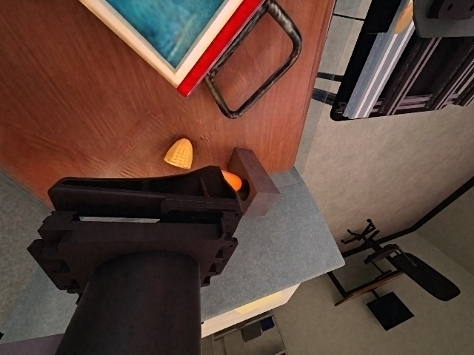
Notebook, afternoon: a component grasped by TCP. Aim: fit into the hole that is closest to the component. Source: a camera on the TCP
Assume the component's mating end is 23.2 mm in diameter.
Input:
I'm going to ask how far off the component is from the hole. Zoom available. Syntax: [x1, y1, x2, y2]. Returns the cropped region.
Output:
[170, 140, 270, 240]
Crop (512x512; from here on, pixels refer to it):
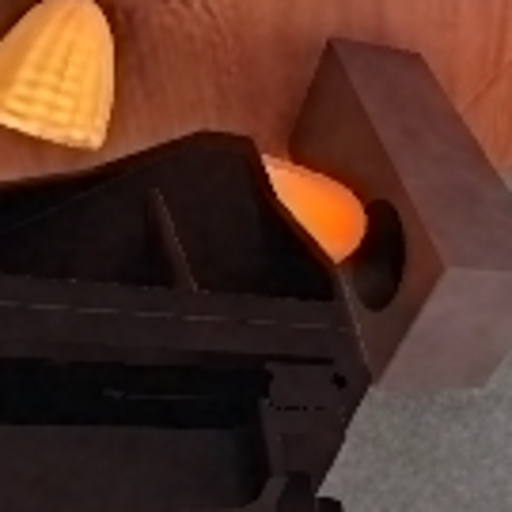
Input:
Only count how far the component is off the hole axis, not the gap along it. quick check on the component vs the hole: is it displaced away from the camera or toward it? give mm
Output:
away from the camera, 4 mm
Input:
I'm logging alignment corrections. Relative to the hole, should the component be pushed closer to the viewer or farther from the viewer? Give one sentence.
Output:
It should be pushed closer to the viewer.
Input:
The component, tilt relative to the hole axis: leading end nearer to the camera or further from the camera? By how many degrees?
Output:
further, 2.2°
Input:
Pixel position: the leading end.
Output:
[361, 223]
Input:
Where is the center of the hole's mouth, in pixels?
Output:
[376, 254]
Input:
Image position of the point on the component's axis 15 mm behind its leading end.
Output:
[308, 222]
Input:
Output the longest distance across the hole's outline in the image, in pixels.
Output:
113 px
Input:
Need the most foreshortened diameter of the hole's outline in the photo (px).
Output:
54 px
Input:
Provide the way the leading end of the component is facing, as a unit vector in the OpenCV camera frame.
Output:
[0.89, 0.04, 0.46]
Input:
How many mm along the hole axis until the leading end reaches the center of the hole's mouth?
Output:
3 mm
